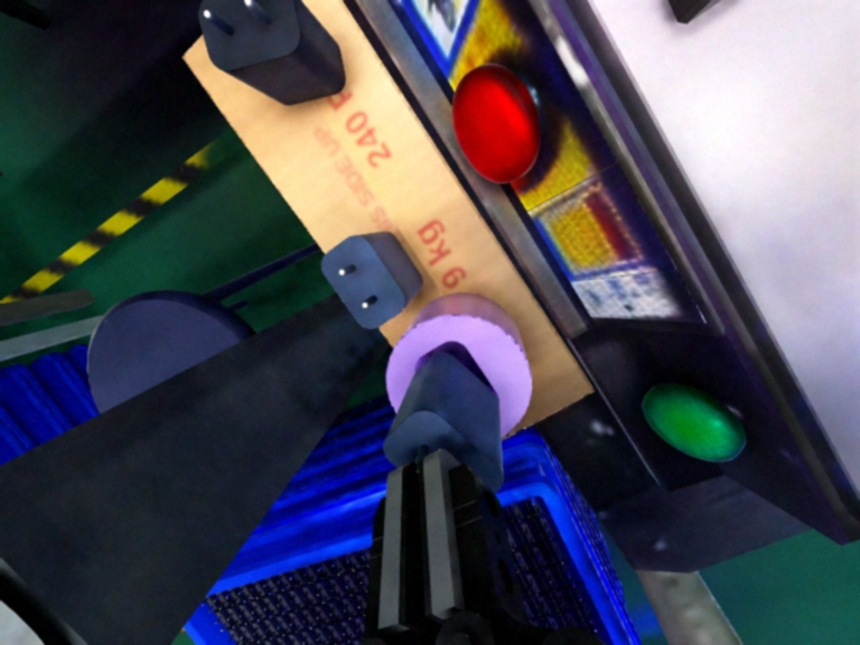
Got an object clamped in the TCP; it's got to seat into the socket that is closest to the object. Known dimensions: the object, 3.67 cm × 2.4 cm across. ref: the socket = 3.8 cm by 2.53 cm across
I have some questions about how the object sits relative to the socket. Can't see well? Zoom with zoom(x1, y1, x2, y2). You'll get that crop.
zoom(340, 290, 530, 480)
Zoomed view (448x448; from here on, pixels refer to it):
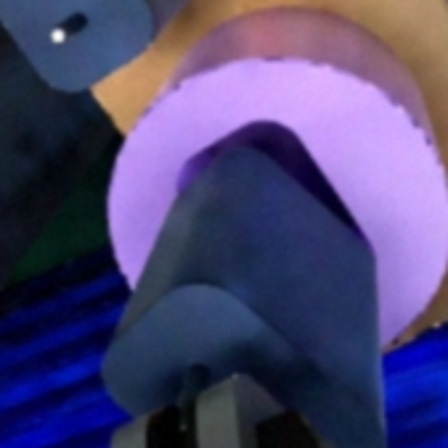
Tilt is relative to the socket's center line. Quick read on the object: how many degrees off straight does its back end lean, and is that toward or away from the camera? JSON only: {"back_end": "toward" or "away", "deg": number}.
{"back_end": "away", "deg": 1.9}
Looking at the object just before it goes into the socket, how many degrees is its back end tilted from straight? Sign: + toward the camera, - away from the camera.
-1.9°
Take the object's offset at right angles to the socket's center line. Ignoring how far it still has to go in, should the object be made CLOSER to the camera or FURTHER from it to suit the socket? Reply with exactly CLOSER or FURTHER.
CLOSER
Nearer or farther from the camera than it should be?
farther
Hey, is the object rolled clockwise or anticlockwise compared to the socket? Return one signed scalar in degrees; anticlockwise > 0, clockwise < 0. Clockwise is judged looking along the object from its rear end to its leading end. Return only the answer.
13.8
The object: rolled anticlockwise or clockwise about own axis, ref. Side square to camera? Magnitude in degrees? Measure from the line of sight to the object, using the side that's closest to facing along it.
33.6° clockwise
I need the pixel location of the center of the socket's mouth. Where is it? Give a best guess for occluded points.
[276, 224]
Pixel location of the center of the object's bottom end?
[272, 239]
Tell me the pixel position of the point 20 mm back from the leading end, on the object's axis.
[261, 298]
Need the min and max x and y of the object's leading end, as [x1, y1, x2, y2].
[170, 145, 376, 329]
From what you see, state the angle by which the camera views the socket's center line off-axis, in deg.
25.2
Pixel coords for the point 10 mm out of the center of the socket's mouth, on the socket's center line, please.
[272, 249]
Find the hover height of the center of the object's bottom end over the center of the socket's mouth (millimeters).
0.7
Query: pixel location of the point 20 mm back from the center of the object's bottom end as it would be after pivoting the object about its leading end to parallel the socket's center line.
[263, 294]
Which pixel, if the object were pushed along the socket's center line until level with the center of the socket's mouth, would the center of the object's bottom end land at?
[272, 238]
